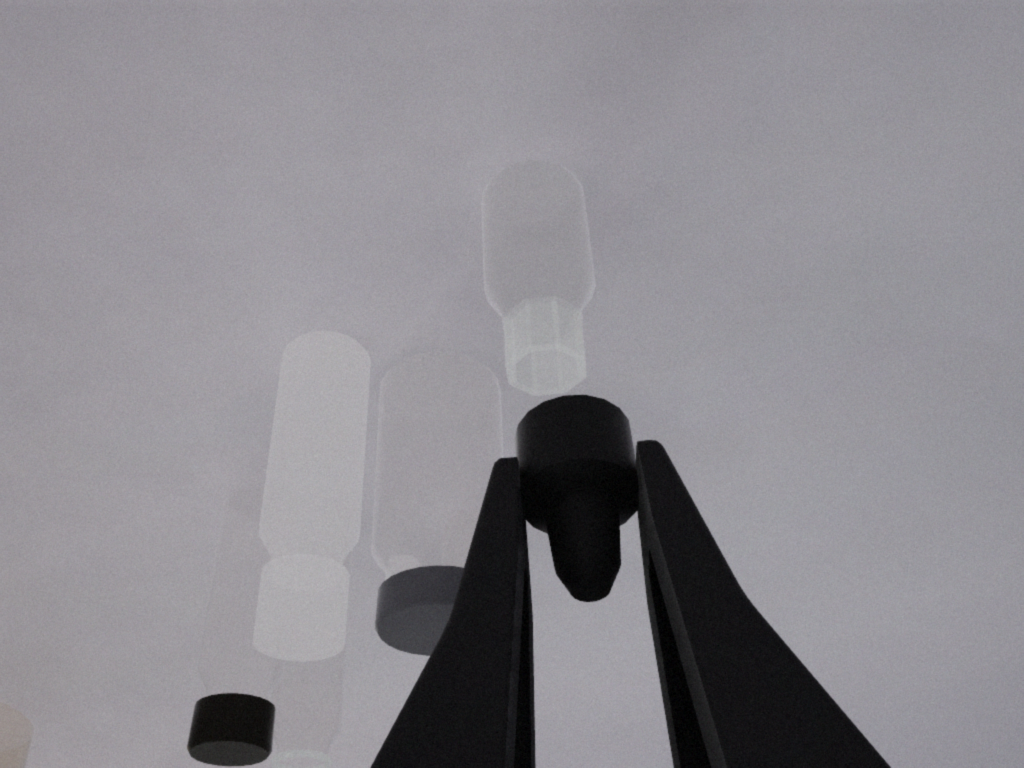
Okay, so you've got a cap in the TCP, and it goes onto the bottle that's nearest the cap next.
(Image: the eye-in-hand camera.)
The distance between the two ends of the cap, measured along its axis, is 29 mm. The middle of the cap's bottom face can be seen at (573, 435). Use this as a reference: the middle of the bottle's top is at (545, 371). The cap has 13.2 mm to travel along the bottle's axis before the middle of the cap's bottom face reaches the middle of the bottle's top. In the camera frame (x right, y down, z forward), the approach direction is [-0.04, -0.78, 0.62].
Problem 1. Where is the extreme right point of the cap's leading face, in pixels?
(631, 430)

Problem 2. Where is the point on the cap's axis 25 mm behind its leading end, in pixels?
(585, 565)

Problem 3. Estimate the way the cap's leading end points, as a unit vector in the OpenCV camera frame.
[-0.02, -0.69, 0.73]

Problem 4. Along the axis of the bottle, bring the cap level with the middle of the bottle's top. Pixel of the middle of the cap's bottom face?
(566, 370)

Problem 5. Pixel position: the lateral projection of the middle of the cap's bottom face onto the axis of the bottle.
(551, 436)

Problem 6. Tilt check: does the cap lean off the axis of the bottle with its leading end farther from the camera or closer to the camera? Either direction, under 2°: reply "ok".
farther

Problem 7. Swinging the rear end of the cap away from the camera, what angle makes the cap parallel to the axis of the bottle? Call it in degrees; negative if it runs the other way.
8

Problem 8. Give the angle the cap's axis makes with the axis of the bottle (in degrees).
8°
